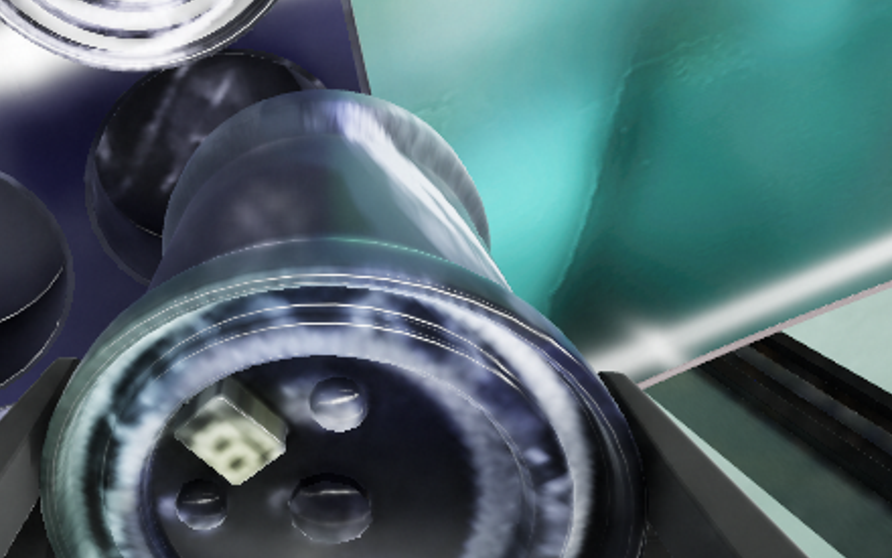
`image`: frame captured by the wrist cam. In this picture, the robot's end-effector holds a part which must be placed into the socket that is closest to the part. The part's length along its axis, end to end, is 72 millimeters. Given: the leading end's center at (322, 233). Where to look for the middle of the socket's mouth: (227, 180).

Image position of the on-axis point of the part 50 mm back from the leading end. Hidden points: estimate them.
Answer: (326, 394)

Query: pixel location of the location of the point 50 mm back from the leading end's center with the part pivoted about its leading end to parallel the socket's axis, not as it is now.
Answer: (431, 377)

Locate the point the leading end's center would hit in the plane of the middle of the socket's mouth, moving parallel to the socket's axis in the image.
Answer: (280, 178)

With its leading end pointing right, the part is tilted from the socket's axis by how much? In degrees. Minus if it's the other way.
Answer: +19

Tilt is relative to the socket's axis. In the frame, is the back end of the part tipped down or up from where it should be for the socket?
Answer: down

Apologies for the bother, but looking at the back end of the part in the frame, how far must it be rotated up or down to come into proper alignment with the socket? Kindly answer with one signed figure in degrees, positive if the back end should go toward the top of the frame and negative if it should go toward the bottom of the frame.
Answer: +2°
